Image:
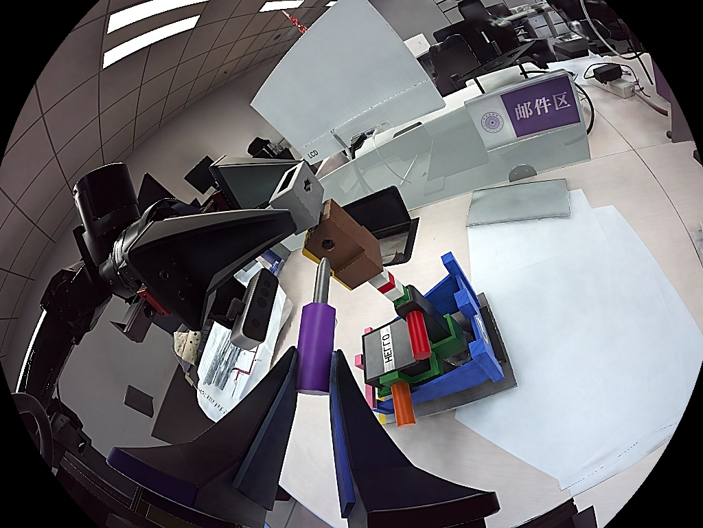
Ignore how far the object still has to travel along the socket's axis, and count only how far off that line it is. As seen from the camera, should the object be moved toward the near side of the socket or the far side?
far

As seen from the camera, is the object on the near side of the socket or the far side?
near

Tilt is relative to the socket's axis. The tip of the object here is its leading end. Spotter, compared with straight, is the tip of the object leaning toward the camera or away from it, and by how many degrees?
Toward the camera, 10.5°

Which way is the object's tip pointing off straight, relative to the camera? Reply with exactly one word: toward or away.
toward

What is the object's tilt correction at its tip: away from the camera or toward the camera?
The tip needs 10.5° away from the camera.
